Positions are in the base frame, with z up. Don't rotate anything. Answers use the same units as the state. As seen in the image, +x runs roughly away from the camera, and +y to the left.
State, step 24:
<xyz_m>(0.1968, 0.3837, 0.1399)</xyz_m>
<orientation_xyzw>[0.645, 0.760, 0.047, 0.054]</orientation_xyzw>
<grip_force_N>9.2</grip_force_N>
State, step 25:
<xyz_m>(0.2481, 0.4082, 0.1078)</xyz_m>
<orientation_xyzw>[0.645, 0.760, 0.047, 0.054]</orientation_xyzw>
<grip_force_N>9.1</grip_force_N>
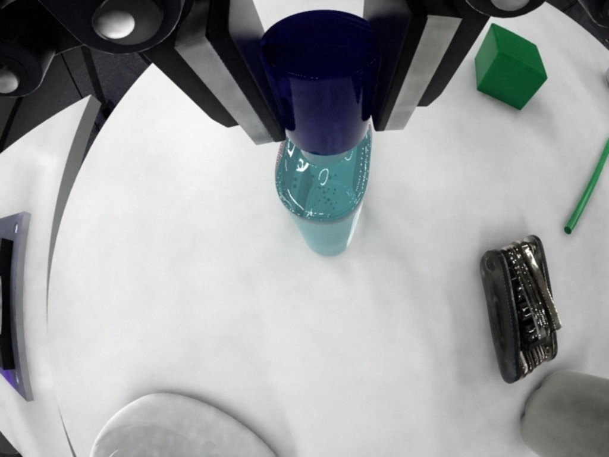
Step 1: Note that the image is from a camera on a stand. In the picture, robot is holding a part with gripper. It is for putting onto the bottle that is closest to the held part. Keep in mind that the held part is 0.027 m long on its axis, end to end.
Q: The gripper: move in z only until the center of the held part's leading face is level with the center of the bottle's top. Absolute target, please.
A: (0.2481, 0.4082, 0.0927)
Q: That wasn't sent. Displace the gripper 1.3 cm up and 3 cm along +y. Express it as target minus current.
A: (0.0000, 0.0300, 0.0130)
